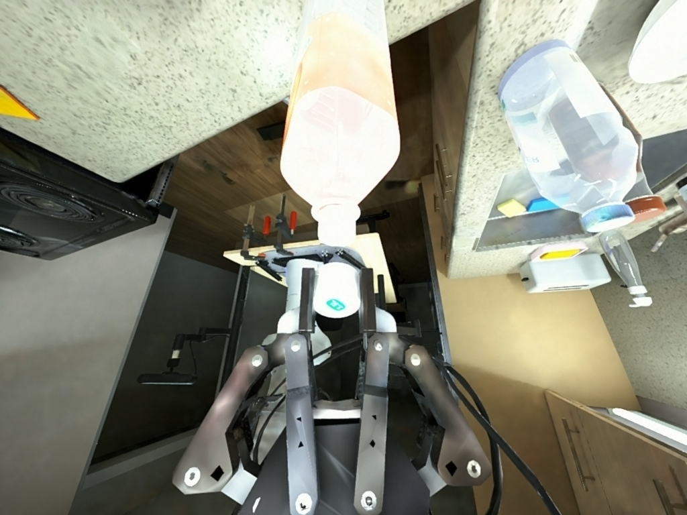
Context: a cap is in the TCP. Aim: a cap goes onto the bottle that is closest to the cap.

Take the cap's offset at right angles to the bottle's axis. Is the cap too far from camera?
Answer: Yes
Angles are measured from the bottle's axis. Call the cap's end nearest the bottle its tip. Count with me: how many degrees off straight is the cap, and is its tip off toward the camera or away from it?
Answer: 27 degrees, away from the camera.
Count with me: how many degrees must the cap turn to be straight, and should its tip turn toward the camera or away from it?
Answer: 27 degrees, toward the camera.
